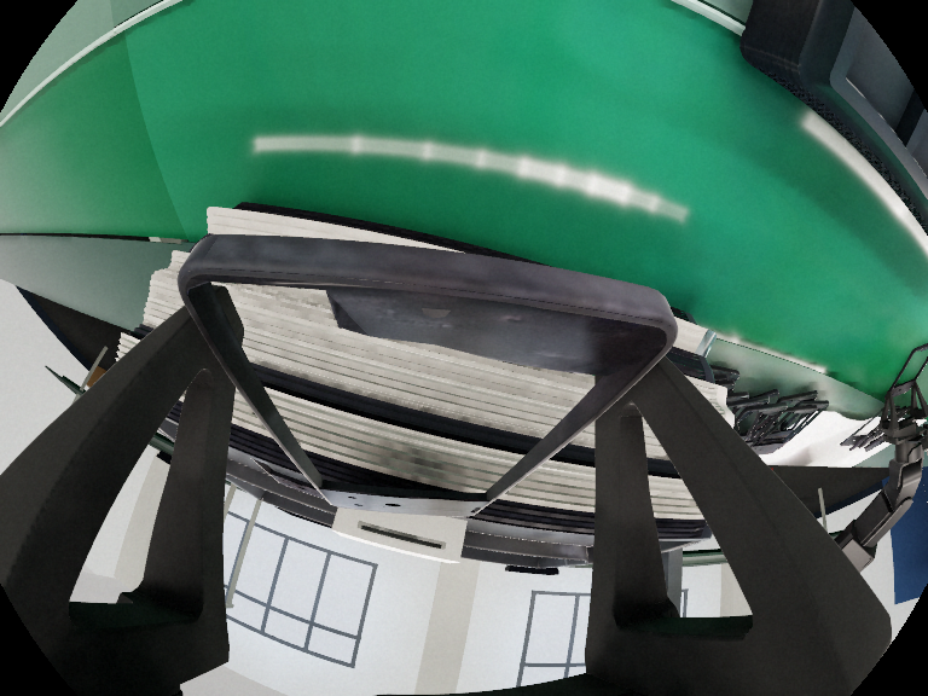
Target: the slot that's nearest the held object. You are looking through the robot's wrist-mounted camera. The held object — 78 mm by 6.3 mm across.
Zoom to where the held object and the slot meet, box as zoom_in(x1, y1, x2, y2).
zoom_in(100, 130, 570, 600)
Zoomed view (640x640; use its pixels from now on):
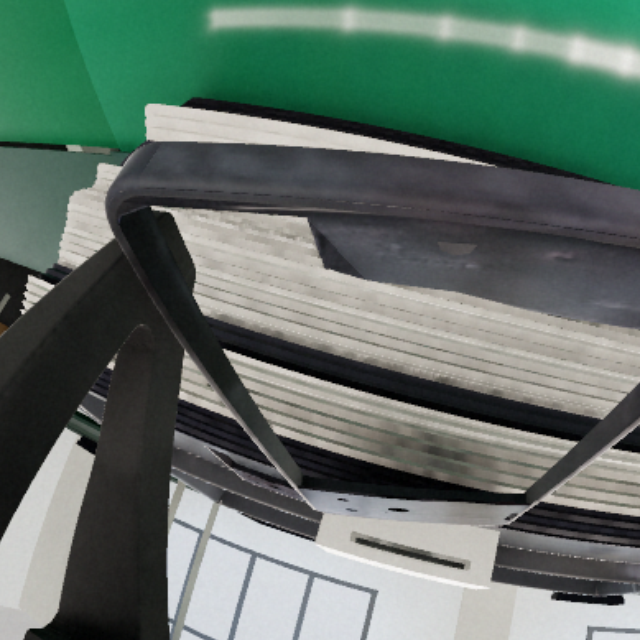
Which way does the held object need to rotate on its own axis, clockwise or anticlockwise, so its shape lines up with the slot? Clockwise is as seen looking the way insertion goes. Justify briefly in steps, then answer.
Across its leading end, its midline runs from [324, 506] to [498, 519]
Matched to the slot, that would run from [327, 491] to [496, 534]
So it's rolled about 11° anticlockwise
So: Clockwise
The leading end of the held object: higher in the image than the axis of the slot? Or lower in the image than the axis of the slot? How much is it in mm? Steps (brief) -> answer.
Leading end at [411, 515], slot at [410, 552]
Gap along the axis ≈ 124.6 mm
Pushed straight in, it lands at [407, 545]
Its miss has a component of 6.7 px toward the top of the picture
Scale that way ≈ 1.5 px/mm
Offset = 6.7 / 1.5 = 4.5 mm
So: Higher, 4.5 mm
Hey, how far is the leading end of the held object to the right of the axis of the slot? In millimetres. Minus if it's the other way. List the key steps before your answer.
Leading end at [411, 515], slot at [410, 552]
Gap along the axis ≈ 124.6 mm
Pushed straight in, it lands at [407, 545]
Its miss has a component of 2.8 px to the left
Scale that way ≈ 1.57 px/mm
Offset = 2.8 / 1.57 = 1.8 mm
So: -1.8
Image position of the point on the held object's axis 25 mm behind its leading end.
[412, 503]
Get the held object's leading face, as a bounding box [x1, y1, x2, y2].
[324, 498, 498, 526]
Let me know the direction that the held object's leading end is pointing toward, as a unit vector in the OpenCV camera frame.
[-0.18, 0.57, 0.80]
